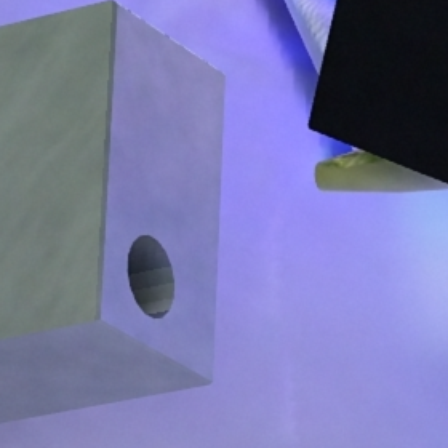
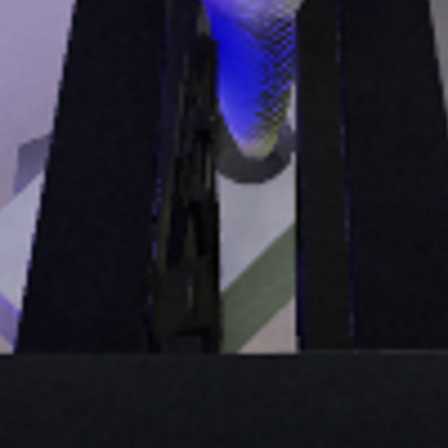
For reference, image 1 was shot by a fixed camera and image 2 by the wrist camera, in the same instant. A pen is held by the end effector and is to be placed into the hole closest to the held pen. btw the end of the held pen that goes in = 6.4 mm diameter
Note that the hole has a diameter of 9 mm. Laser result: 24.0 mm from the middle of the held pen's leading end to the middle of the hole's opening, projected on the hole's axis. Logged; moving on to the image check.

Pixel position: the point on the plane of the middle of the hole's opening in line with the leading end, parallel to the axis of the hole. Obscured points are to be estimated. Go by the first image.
(125,217)
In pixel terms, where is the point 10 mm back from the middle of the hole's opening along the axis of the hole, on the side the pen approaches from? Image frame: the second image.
(251,113)
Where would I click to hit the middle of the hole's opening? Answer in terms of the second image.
(250,142)
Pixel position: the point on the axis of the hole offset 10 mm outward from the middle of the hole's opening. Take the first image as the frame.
(229,260)
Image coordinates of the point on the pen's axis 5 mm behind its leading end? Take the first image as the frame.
(360,171)
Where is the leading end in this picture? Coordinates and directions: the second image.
(256,143)
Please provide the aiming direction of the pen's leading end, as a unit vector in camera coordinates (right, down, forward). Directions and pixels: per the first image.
[-0.88, 0.15, 0.46]
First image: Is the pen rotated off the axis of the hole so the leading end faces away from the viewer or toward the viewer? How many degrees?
Toward, 2°
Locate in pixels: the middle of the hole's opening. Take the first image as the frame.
(151,276)
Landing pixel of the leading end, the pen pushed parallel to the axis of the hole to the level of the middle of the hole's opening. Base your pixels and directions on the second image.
(254,210)
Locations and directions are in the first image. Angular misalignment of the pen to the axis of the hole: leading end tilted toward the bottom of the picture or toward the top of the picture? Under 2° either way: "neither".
Up
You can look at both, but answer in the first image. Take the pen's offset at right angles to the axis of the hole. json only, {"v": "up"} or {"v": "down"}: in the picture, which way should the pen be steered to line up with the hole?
{"v": "down"}
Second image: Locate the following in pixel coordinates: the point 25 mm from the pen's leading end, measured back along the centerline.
(253,34)
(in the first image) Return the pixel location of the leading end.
(317,177)
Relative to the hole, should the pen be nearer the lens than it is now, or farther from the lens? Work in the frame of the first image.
Farther
